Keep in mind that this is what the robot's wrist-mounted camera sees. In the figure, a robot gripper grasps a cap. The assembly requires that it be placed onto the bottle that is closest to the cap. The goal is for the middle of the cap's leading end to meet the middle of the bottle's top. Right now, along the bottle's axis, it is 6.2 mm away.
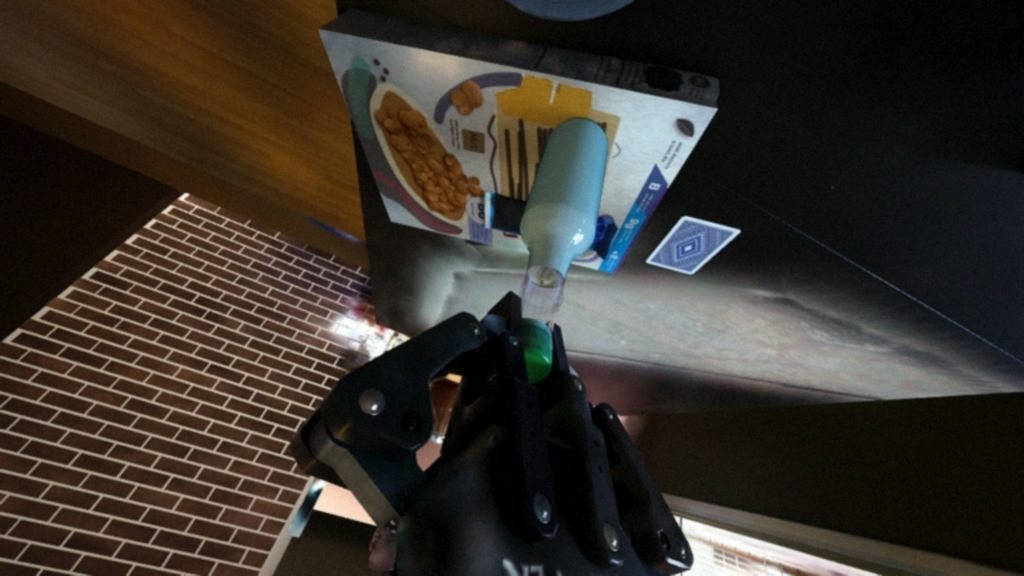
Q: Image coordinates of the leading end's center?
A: (526, 336)

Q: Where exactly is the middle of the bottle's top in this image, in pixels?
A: (533, 326)

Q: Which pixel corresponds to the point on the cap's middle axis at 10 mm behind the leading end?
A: (525, 350)

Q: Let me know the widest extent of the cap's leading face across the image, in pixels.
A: 50

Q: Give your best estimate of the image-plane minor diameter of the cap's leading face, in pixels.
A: 35

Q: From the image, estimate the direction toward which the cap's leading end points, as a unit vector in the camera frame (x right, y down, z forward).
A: [0.08, -0.59, 0.80]

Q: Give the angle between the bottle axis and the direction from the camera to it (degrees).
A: 66

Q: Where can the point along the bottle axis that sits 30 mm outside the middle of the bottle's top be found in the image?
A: (519, 382)

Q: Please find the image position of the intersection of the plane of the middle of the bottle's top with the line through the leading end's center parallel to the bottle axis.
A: (529, 325)

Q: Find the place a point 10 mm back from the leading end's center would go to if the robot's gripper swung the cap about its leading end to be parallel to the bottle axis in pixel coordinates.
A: (521, 354)

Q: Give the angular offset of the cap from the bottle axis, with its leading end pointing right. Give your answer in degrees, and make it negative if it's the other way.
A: -8

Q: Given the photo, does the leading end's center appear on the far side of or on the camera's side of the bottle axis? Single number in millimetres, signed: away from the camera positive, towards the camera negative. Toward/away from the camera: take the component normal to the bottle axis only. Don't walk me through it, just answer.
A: +0.1

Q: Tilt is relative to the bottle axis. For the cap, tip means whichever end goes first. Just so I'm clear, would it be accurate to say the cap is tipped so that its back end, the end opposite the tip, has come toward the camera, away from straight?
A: Yes
